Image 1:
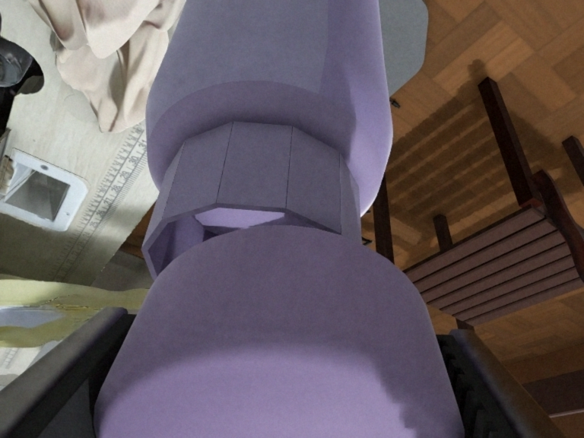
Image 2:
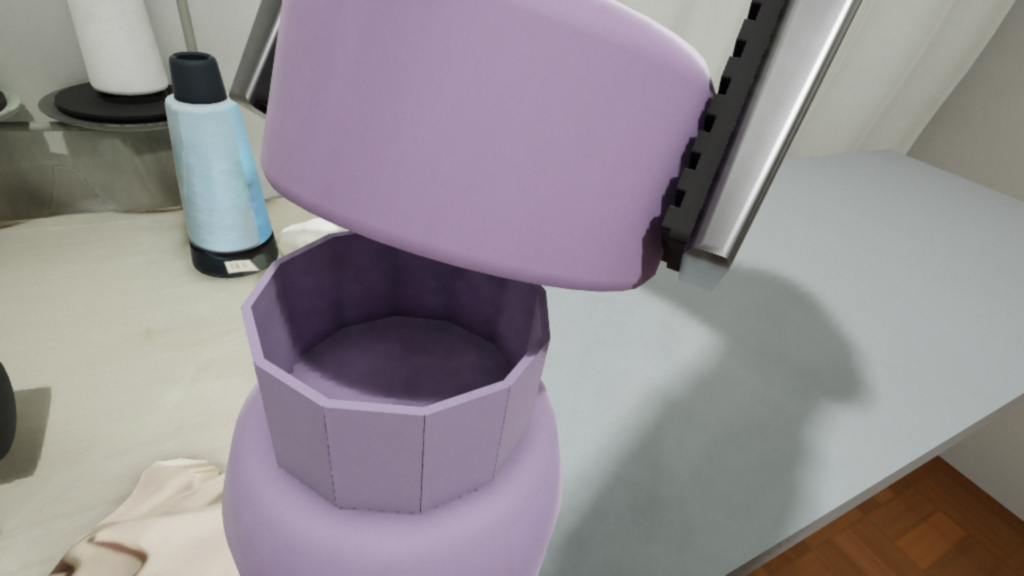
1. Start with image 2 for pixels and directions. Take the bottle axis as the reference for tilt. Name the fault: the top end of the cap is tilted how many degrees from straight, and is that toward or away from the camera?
17 degrees away from the camera

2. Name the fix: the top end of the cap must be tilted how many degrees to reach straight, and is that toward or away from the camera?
17 degrees toward the camera

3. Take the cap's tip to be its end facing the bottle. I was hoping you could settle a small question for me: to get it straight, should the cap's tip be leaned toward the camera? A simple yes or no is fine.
No

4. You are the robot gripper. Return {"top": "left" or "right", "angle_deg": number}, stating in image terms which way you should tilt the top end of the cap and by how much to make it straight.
{"top": "left", "angle_deg": 11}

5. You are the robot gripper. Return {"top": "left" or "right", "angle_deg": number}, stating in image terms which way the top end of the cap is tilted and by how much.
{"top": "right", "angle_deg": 11}

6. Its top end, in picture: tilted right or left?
right

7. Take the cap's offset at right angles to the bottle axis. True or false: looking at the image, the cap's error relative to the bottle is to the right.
True

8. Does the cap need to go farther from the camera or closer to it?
Farther from the camera, by 1.9 mm.

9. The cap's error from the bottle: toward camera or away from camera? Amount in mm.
Toward camera, 1.9 mm.

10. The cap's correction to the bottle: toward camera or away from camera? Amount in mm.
Away from camera, 1.9 mm.
